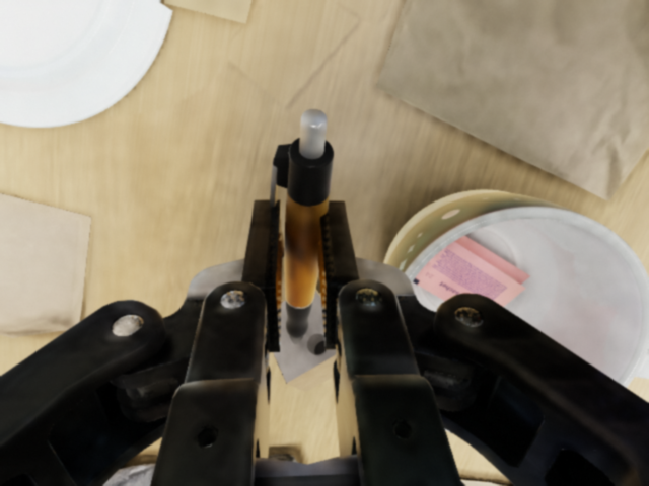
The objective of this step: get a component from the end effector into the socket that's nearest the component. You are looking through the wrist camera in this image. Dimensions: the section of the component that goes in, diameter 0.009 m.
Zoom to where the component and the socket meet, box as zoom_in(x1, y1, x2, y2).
zoom_in(240, 270, 350, 380)
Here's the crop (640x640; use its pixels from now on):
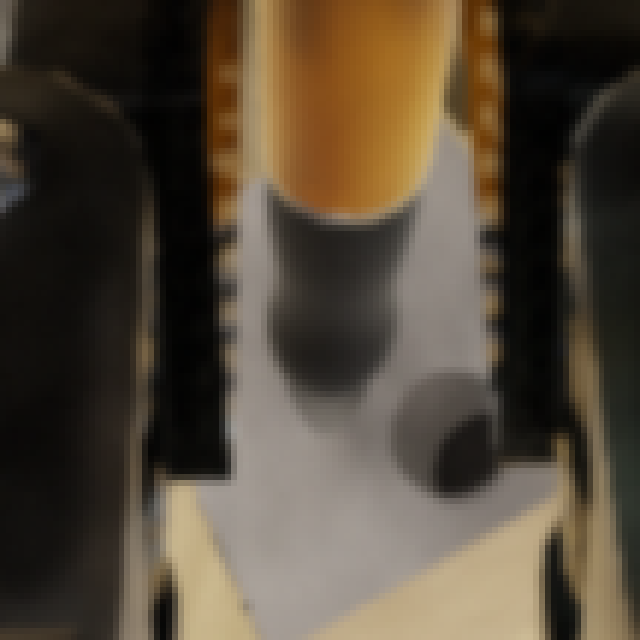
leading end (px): (324, 420)
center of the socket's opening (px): (451, 433)
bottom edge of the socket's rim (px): (450, 496)
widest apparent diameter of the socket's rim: 128 px
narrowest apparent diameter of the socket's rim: 120 px
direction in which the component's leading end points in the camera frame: [-0.08, 0.54, 0.84]
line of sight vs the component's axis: 20°
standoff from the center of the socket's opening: 4.1 mm
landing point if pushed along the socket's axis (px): (336, 430)
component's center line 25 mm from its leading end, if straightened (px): (240, 353)
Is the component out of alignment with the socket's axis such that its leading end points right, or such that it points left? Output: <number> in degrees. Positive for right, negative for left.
-16
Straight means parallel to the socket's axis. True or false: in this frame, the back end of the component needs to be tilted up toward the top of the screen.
False
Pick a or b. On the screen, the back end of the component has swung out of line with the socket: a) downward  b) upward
b
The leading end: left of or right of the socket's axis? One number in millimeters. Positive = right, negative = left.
-9.9
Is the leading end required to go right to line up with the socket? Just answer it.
yes
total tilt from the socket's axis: 18°
